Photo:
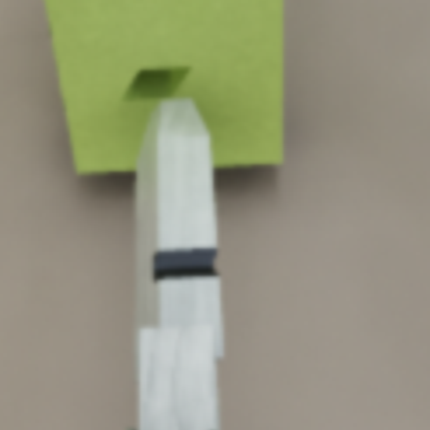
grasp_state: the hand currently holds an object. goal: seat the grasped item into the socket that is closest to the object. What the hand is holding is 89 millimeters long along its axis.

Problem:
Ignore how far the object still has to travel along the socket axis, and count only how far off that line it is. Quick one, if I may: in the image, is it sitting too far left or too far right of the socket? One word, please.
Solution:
right
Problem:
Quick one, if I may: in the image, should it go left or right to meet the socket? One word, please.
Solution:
left
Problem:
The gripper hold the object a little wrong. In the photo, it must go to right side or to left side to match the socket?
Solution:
Left side
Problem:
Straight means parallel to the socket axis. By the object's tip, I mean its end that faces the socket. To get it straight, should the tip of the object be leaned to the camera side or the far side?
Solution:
Lean it 3° to the far side.
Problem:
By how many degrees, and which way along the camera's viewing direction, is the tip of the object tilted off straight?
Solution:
3° toward the camera
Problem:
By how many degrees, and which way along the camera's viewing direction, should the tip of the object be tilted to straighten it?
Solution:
3° away from the camera
